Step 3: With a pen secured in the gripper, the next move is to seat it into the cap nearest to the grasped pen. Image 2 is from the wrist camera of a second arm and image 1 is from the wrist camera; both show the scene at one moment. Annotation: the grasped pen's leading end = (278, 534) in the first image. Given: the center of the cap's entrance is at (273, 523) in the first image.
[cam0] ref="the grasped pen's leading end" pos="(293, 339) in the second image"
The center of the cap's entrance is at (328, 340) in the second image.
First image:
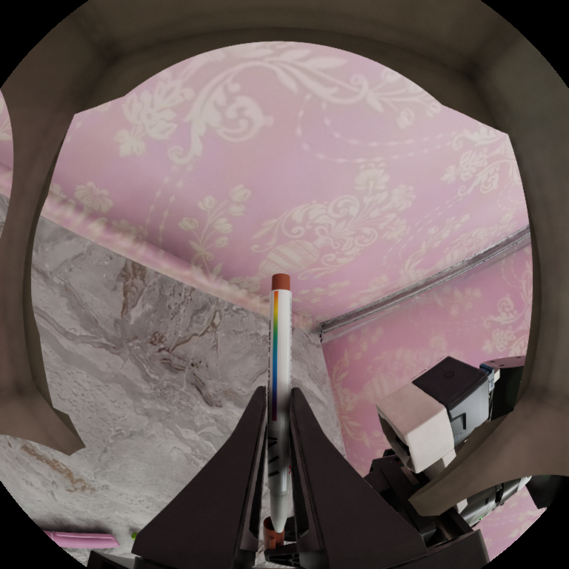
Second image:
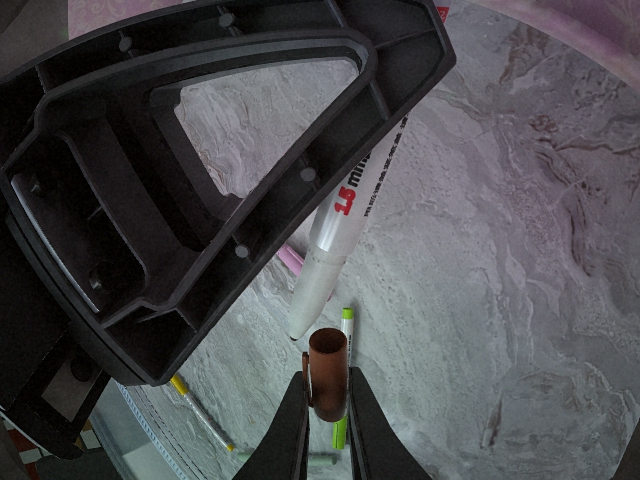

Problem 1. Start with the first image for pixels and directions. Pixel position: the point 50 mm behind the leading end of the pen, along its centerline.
(279, 453)
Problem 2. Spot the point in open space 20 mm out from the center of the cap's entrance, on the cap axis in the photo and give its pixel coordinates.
(273, 504)
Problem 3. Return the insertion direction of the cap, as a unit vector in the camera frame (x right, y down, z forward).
[-0.02, 1.00, 0.02]
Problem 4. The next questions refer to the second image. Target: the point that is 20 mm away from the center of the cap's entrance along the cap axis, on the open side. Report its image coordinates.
(326, 283)
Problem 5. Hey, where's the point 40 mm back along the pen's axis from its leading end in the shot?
(345, 206)
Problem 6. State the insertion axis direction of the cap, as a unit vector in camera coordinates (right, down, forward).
[0.03, 0.88, 0.47]
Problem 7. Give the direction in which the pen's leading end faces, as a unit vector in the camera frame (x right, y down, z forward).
[-0.30, 0.84, 0.46]
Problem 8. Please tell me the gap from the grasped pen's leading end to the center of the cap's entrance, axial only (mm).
2.9 mm
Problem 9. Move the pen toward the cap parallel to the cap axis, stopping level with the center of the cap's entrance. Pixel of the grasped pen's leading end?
(294, 347)
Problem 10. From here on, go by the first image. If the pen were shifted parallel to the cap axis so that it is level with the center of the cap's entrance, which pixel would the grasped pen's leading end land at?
(278, 536)
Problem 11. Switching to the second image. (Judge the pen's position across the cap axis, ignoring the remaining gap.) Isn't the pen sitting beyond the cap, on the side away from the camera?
No
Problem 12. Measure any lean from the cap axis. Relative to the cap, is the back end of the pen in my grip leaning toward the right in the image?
Yes
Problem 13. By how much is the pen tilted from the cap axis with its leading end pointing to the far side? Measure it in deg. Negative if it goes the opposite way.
2
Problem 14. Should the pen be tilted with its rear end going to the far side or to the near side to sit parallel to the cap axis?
Far side
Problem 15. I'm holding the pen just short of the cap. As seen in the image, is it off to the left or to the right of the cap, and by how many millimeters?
To the left, 9.5 mm
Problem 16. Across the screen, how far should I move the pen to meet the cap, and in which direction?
9.5 mm to the right
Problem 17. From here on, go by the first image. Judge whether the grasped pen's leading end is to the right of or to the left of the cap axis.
Right
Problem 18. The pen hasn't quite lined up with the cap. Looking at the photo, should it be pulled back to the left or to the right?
It should be pulled back to the left.
